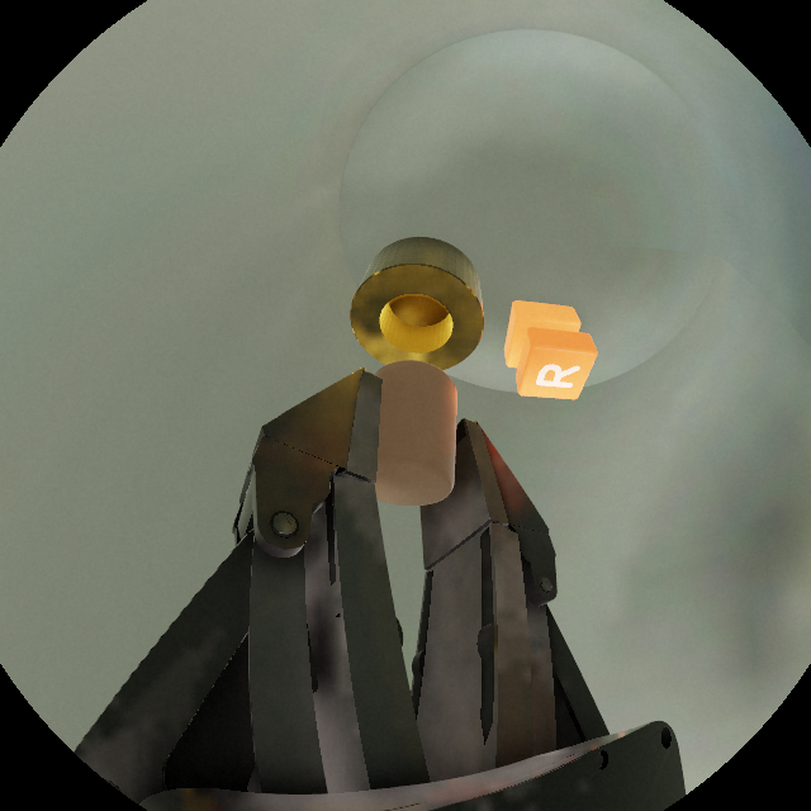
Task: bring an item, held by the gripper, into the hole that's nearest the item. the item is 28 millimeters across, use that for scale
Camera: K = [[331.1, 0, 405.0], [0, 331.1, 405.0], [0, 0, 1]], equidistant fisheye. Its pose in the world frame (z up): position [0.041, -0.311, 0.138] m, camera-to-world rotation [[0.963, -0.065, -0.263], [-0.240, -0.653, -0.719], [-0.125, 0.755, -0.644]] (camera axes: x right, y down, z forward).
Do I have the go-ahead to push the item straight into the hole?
No. Move the item 2.7 mm to the left. Then guide it straight in.
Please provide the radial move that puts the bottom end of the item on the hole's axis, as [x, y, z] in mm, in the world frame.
[-2.5, 0.8, 0.0]
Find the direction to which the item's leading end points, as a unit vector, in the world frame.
[0.00, 0.01, -1.00]
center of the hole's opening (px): (415, 325)
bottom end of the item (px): (412, 390)
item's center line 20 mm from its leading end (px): (405, 442)
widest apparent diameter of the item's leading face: 87 px
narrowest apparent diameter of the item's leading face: 59 px
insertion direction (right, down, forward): [0.13, -0.75, 0.64]
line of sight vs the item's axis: 47.6°
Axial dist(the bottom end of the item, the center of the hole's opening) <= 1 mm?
no
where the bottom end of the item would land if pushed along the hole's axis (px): (422, 326)
